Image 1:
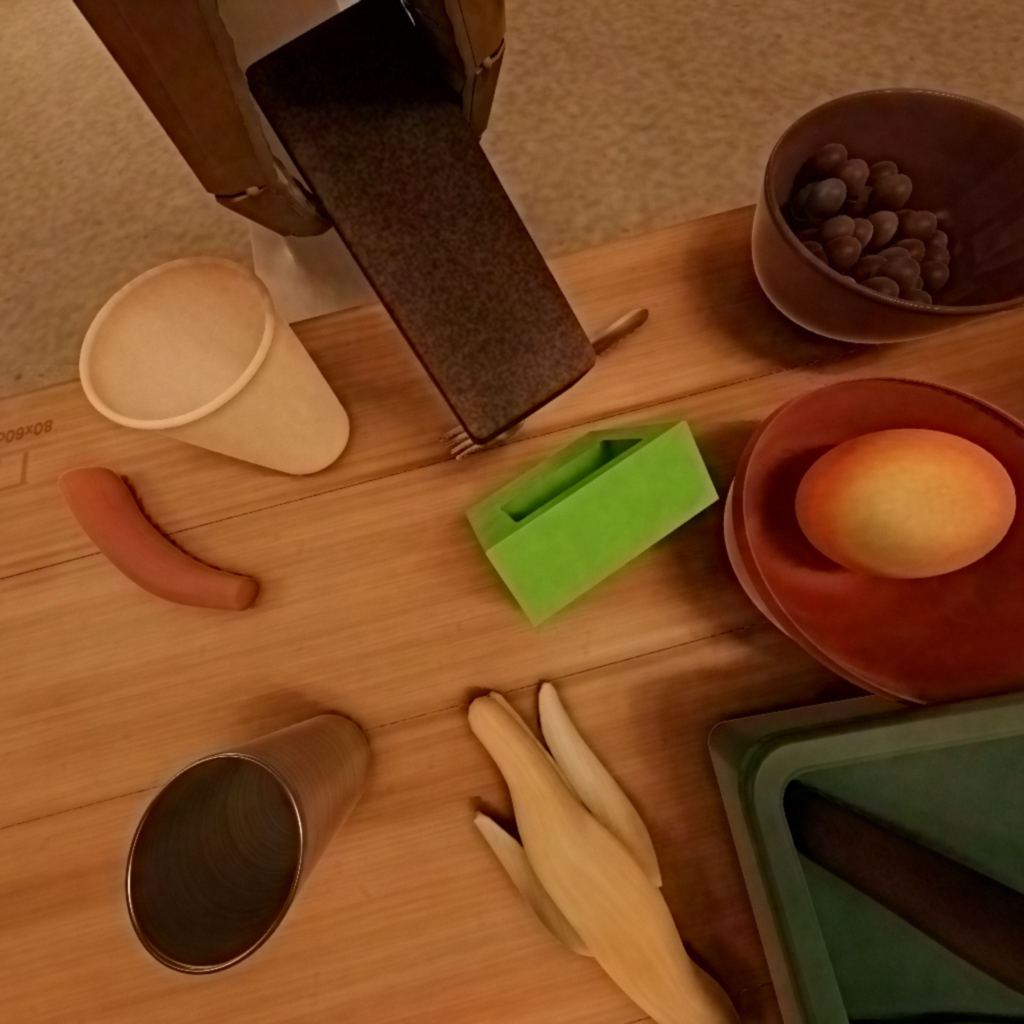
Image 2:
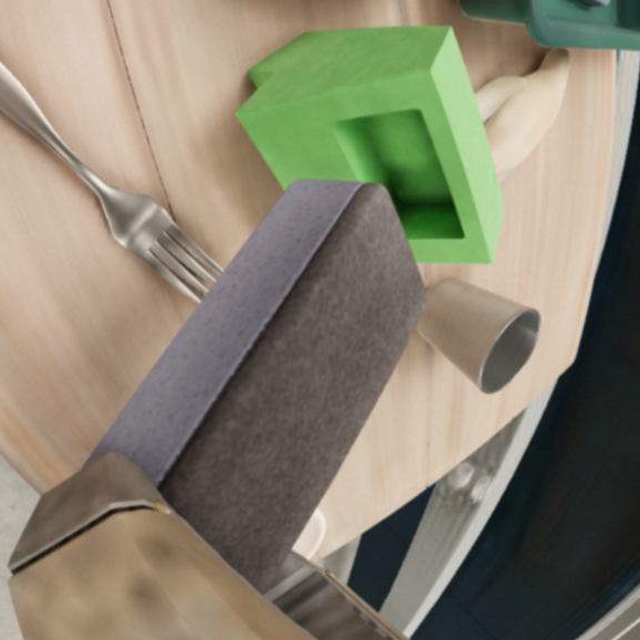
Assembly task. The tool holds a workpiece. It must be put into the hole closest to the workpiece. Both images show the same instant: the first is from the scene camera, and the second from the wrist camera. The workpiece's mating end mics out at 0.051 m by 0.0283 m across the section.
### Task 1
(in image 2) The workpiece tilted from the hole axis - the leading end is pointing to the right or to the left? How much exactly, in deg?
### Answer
Right, 5.6°
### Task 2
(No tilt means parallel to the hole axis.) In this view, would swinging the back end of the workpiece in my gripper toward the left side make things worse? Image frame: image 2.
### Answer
Yes
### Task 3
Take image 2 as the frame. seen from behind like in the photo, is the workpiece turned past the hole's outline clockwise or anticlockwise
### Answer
clockwise
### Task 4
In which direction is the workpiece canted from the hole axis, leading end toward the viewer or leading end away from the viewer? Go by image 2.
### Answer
Toward
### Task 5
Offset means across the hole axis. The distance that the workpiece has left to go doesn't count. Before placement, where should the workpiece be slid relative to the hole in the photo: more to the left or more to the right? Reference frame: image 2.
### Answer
It should be slid more to the right.
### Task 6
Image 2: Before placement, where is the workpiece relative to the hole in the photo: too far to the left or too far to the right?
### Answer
It's too far to the left.
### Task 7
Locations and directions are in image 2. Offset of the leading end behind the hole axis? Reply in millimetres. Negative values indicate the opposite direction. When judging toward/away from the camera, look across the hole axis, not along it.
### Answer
-0.6
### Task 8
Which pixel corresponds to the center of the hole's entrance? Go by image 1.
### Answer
[565, 476]
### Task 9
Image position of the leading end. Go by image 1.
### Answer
[533, 411]
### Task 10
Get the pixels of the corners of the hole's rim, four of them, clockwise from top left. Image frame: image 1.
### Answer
[499, 507], [602, 440], [645, 438], [516, 523]
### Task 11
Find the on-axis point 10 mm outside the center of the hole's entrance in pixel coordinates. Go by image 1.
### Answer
[553, 454]
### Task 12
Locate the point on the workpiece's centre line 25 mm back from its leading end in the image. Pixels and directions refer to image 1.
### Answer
[497, 351]
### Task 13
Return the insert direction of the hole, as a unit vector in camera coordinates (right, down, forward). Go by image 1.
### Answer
[0.51, 0.82, 0.26]
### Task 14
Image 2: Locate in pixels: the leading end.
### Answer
[370, 238]
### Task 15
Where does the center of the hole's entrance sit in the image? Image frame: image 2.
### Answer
[401, 182]
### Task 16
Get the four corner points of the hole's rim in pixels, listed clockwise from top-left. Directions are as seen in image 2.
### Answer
[327, 122], [419, 107], [465, 238], [387, 239]
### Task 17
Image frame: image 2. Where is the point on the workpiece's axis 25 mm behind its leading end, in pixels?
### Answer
[330, 304]
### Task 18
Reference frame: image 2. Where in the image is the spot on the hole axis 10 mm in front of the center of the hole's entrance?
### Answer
[393, 202]
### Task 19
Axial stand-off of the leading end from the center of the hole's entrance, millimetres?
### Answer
27.5 mm
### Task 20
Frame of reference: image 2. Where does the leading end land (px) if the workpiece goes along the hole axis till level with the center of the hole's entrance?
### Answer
[397, 179]
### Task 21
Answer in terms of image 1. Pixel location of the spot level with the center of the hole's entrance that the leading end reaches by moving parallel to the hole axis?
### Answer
[567, 474]
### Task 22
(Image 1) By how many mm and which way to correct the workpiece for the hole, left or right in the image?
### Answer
1.2 mm left
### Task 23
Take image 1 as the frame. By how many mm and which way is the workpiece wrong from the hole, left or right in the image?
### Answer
1.2 mm right
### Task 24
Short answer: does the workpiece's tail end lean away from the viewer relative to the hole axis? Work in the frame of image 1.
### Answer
Yes
